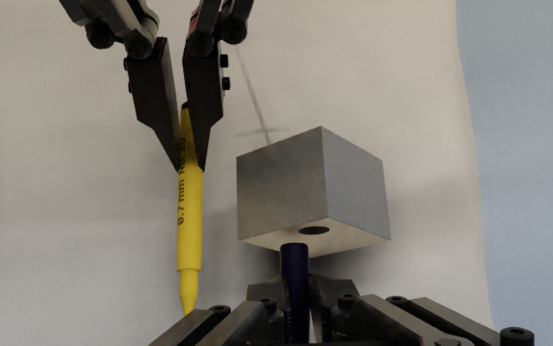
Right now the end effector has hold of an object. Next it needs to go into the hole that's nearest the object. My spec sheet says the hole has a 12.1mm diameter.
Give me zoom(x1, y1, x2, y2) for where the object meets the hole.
zoom(200, 170, 370, 340)
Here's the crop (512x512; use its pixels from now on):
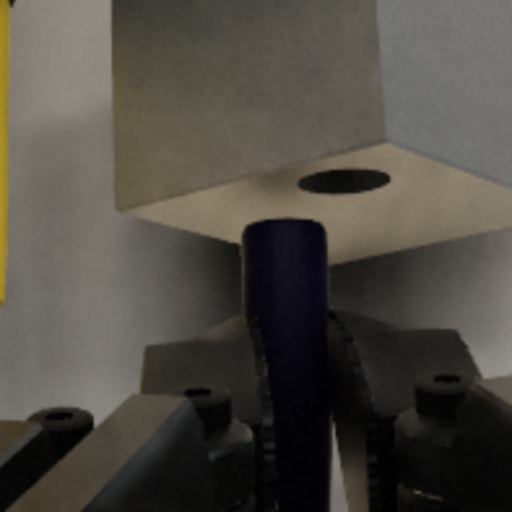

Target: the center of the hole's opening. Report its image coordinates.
[344, 181]

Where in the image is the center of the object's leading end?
[283, 227]

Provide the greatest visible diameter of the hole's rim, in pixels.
94

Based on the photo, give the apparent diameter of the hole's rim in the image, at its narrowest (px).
25

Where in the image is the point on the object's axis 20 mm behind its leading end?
[290, 384]

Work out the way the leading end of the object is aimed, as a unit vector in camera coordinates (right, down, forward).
[-0.03, -0.94, 0.35]

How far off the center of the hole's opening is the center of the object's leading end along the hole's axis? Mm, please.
4.9 mm

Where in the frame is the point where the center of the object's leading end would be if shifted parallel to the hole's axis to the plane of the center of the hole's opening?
[281, 190]

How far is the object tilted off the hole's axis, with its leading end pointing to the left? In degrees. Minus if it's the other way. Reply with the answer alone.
-1

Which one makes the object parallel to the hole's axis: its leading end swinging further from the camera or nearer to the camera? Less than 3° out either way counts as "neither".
neither
